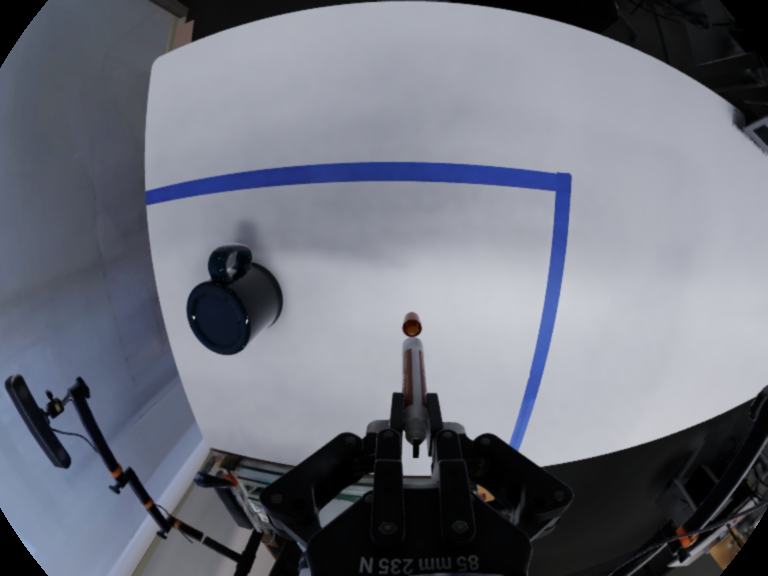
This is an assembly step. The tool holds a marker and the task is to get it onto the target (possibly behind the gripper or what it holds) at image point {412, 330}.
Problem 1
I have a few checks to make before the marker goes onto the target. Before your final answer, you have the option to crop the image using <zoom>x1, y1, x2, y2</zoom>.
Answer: <zoom>350, 290, 450, 390</zoom>
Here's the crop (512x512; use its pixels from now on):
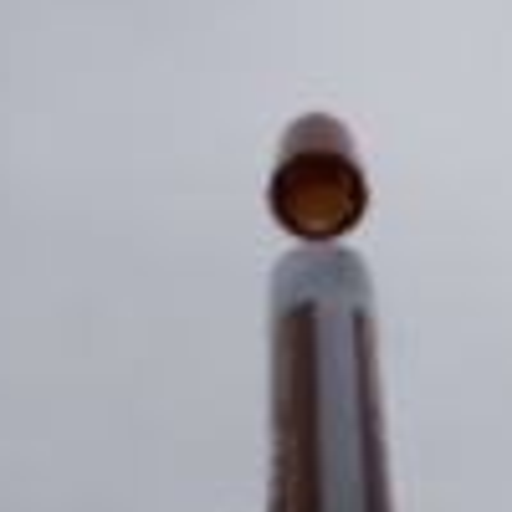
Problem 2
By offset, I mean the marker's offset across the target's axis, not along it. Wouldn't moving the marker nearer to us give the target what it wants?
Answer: Yes
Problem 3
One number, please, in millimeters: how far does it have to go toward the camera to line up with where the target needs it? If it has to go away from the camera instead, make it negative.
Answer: +3 mm
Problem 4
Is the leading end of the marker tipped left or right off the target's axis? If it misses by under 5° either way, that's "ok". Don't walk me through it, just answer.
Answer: ok
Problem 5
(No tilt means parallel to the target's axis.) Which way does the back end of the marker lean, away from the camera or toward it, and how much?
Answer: Away from the camera, 4 degrees.
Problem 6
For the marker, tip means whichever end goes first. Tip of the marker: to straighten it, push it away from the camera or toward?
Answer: Away
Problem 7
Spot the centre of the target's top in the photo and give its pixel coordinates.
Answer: (318, 209)
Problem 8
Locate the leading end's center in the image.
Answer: (320, 286)
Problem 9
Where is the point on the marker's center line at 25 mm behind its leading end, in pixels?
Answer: (324, 373)
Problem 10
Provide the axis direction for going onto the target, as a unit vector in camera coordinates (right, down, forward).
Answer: [0.07, -0.29, 0.95]
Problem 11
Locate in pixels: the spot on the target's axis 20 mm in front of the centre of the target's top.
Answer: (320, 260)
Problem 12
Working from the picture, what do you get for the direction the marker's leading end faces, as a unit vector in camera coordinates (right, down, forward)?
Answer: [0.06, -0.36, 0.93]
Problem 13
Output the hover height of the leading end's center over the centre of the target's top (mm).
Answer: 23
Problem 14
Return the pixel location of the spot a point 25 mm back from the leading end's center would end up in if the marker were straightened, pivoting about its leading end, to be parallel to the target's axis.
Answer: (323, 362)
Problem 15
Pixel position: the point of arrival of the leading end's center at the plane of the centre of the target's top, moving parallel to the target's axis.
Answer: (318, 225)
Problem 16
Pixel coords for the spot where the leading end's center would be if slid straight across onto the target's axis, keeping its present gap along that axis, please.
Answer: (320, 268)
